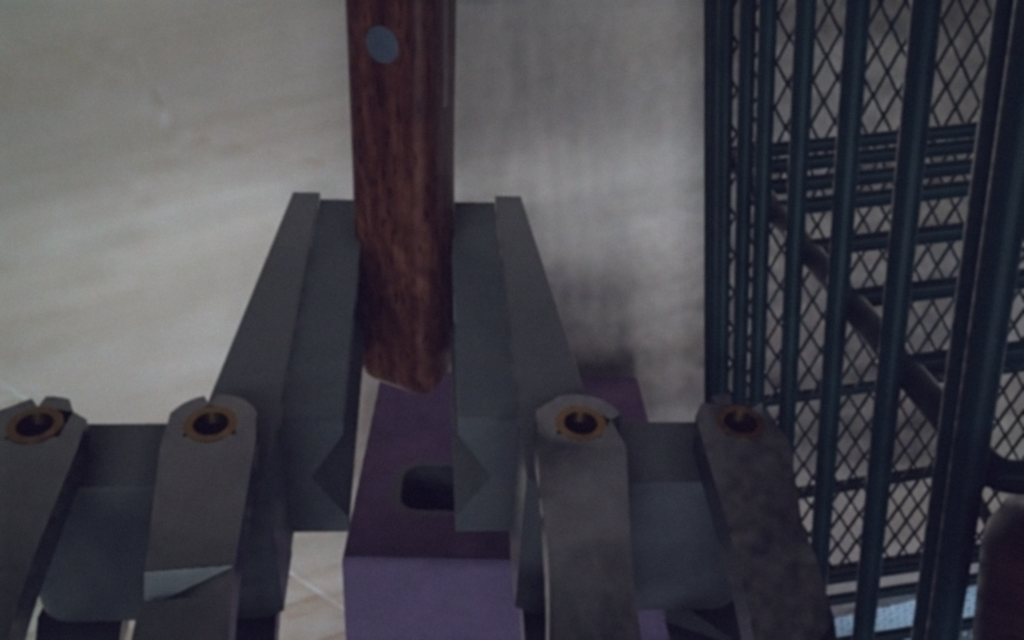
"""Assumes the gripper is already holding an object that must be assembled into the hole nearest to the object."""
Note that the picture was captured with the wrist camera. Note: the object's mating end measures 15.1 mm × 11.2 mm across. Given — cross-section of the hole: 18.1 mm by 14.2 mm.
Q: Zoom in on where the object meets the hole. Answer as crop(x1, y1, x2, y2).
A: crop(150, 0, 760, 610)
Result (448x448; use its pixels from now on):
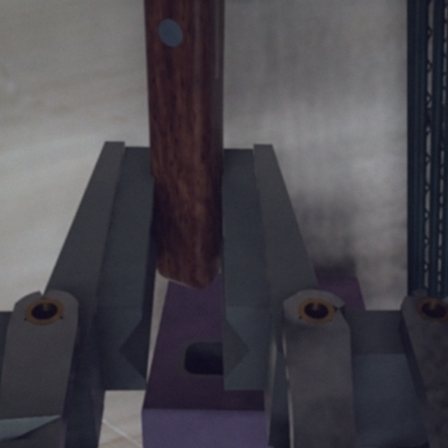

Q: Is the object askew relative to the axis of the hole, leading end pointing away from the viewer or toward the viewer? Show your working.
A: If it were straight, the object would be seen about 61° from end-on
It's seen about 51° from end-on
Its rear end leans 61 - 51 = 10° toward the viewer, so its leading end points away from the viewer
Answer: Away

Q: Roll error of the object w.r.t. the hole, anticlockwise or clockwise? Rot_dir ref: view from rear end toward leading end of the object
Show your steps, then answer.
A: Across its leading end, its midline runs from x=164, y=268 to x=213, y=285
Matched to the hole, that would run from x=160, y=275 to x=216, y=277
So it's rolled about 25° clockwise
Answer: Clockwise

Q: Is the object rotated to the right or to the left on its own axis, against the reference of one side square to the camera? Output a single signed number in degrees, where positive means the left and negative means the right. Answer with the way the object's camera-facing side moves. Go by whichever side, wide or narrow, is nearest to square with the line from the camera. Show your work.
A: Across its leading end, its midline runs from x=164, y=268 to x=213, y=285
Square to the camera, that would run from x=160, y=277 to x=216, y=276
So it's rolled about 30° to the left
Answer: 30

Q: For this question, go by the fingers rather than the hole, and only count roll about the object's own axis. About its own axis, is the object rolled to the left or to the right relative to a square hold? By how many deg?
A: 29° left

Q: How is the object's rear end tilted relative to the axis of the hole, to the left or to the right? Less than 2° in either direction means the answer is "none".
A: none
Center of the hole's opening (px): x=219, y=358
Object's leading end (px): x=188, y=276
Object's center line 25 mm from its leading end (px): x=187, y=189
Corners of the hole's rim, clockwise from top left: x=187, y=341, x=254, y=343, x=254, y=375, x=182, y=374
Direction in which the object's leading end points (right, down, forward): [-0.05, 0.81, 0.58]
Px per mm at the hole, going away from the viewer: 2.3
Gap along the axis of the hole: 24.5 mm
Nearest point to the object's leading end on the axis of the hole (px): x=220, y=275
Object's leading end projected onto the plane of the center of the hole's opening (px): x=189, y=359
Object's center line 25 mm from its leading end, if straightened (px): x=187, y=181
